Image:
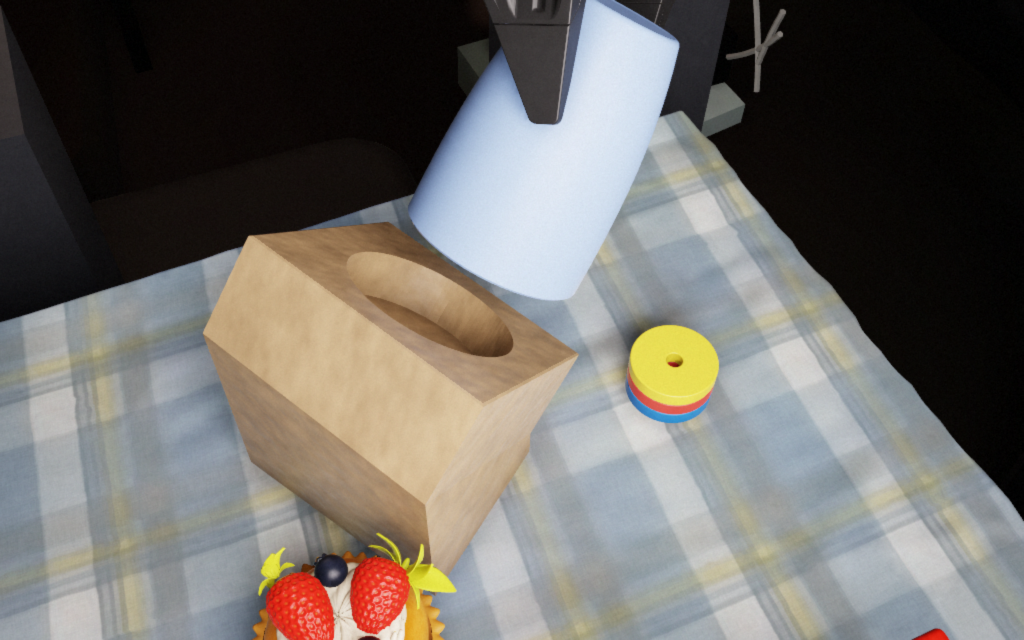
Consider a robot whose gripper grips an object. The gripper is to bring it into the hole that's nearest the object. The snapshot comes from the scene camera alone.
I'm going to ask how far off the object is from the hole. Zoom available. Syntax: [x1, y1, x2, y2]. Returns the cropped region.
[190, 0, 730, 540]
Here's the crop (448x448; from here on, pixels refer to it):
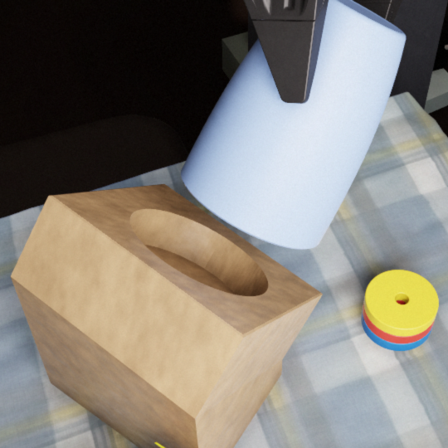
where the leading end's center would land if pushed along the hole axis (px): (220, 260)
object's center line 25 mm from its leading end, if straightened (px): (275, 162)
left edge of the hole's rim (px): (132, 213)
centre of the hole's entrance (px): (200, 250)
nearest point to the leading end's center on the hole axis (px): (230, 196)
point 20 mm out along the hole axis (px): (219, 217)
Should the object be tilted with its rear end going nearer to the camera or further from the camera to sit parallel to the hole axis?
further
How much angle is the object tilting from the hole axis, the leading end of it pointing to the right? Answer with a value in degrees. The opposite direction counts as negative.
1
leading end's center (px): (250, 206)
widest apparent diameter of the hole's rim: 155 px
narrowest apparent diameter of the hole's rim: 52 px
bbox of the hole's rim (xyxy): [129, 209, 267, 296]
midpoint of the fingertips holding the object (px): (325, 104)
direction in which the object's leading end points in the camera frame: [-0.46, 0.81, 0.37]
